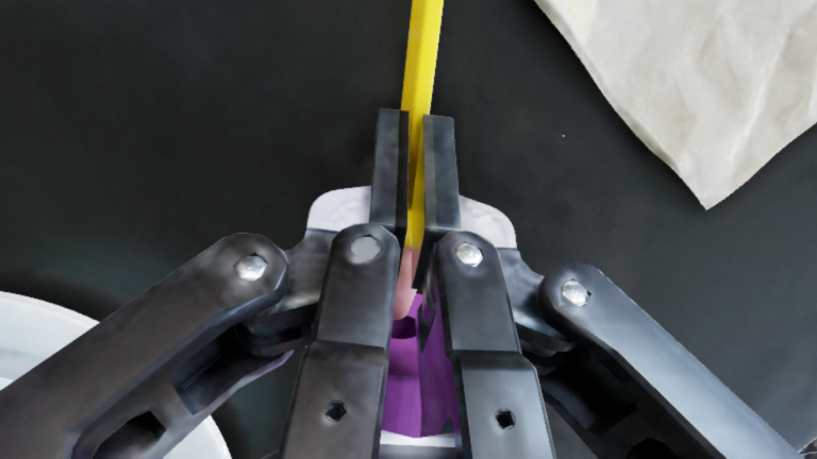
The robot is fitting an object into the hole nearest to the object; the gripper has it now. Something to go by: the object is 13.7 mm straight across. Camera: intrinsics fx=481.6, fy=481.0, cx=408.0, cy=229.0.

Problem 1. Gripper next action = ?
Move the object 1.6 mm to the right. Then slide it straight in.
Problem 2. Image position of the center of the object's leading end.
(391, 316)
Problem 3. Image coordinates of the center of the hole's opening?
(396, 325)
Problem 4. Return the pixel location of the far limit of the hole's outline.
(397, 313)
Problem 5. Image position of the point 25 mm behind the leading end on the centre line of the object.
(401, 231)
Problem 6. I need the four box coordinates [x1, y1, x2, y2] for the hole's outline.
[369, 313, 422, 339]
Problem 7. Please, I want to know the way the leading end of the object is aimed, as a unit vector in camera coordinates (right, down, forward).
[-0.11, 0.95, 0.30]
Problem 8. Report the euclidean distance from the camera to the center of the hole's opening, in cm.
13.8 cm
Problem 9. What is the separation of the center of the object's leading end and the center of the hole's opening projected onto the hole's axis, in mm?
2.7
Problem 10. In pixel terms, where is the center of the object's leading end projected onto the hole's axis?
(397, 316)
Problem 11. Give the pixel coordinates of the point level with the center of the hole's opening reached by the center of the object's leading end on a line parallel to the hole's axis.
(390, 324)
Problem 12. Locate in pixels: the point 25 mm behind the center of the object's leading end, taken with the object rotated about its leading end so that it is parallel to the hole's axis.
(401, 230)
